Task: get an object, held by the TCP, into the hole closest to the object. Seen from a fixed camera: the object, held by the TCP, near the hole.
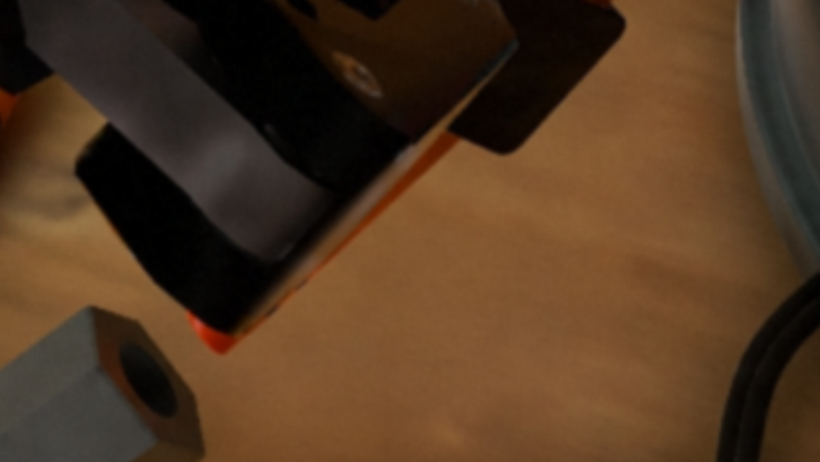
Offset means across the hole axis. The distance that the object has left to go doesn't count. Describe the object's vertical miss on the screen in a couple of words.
Too far up
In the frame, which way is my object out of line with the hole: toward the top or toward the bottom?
top
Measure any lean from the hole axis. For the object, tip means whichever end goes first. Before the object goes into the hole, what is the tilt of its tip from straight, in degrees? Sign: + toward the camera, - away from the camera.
+6°
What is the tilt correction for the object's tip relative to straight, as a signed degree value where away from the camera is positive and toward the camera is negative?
+6°
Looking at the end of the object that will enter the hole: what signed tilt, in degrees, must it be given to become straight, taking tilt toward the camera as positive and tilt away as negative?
-6°
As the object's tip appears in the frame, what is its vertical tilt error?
Tip tilted down
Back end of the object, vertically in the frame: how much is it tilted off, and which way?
6°, up
